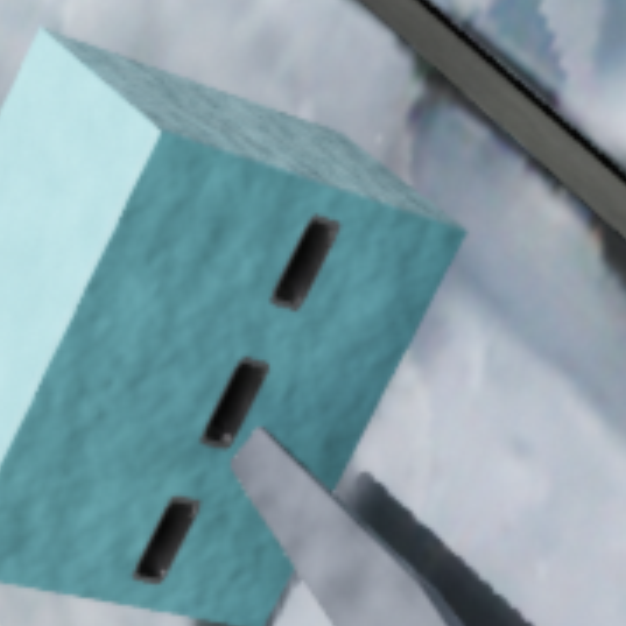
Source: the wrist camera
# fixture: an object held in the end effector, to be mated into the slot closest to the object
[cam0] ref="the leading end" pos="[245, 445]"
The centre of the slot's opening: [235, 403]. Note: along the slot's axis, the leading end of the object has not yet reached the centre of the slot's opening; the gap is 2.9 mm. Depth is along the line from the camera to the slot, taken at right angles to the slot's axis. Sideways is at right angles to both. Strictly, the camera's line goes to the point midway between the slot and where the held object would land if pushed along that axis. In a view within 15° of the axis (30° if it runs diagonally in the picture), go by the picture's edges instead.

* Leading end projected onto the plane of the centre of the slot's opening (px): [231, 431]
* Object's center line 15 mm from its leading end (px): [318, 532]
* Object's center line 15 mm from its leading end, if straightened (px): [325, 524]
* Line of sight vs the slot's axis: 42°
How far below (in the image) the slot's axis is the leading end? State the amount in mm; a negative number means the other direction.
2.1
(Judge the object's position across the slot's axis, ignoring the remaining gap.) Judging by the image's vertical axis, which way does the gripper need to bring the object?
Up
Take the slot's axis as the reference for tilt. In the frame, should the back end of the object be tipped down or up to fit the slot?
up
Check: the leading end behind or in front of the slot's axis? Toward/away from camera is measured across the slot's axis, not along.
Behind
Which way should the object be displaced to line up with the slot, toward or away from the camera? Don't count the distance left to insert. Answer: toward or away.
toward
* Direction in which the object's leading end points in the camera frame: [-0.48, -0.51, 0.71]
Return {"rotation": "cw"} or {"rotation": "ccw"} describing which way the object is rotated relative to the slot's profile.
{"rotation": "cw"}
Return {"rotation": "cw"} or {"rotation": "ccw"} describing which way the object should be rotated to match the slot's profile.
{"rotation": "ccw"}
